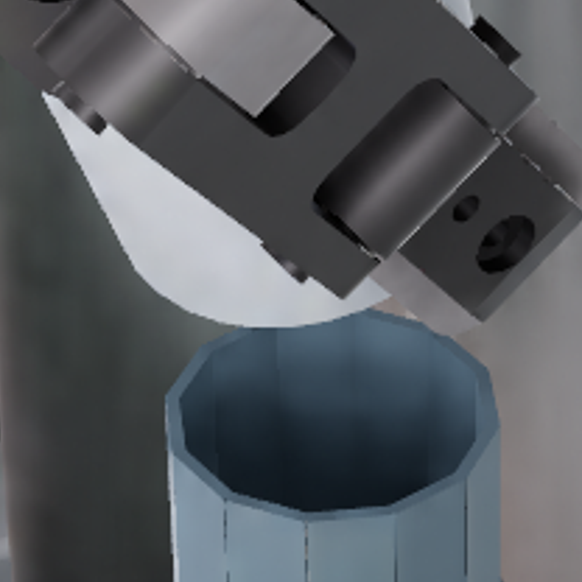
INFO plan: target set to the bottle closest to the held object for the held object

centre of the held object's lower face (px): [307, 181]
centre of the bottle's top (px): [331, 411]
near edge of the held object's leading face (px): [318, 327]
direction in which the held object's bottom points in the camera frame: [0.23, 0.60, 0.77]
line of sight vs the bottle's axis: 50 deg
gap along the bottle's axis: 29.7 mm
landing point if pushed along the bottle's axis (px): [314, 414]
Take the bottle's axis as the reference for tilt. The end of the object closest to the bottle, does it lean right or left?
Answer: It leans right.
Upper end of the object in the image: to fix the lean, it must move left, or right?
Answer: right
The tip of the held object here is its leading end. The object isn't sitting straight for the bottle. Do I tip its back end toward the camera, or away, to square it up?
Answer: Away
